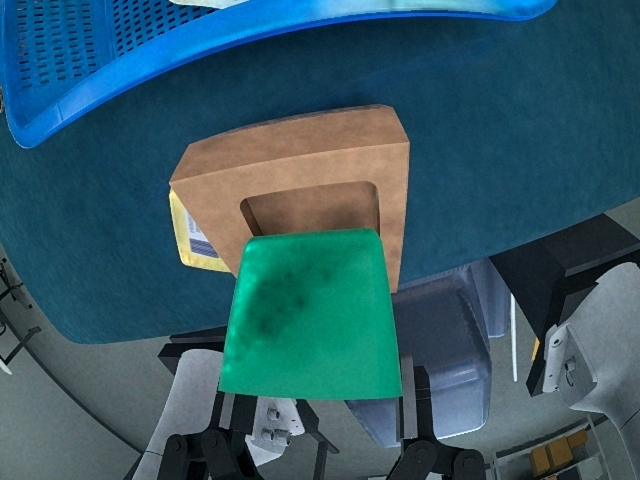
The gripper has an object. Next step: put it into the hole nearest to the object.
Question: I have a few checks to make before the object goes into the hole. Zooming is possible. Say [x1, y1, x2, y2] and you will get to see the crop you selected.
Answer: [220, 120, 560, 460]
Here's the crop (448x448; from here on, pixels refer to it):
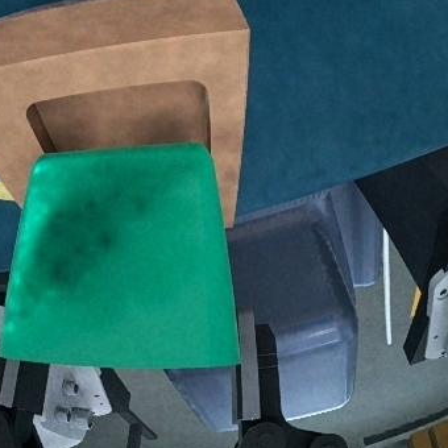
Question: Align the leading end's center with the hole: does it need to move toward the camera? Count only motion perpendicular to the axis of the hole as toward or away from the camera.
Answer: Yes
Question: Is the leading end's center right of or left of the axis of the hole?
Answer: Right
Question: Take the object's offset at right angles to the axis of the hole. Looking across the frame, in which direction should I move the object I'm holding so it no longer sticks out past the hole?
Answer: To the left.
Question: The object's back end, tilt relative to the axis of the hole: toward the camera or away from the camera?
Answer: Away
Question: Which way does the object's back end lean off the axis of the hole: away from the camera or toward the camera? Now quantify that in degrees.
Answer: Away, 9°
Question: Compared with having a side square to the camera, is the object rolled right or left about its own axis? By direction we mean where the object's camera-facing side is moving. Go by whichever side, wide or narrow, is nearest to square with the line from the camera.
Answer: Left
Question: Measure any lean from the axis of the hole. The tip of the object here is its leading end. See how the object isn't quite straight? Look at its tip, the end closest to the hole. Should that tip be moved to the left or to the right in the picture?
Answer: Left
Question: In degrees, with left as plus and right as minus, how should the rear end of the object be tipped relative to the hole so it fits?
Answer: -2°
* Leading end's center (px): (134, 190)
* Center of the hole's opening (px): (130, 163)
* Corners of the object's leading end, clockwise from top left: (32, 150), (207, 136), (206, 217), (90, 223)
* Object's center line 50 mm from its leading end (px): (133, 320)
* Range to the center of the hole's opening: 14.5 cm
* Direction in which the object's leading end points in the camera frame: [0.01, -0.87, 0.49]
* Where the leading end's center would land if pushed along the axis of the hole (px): (134, 176)
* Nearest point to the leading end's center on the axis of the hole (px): (131, 178)
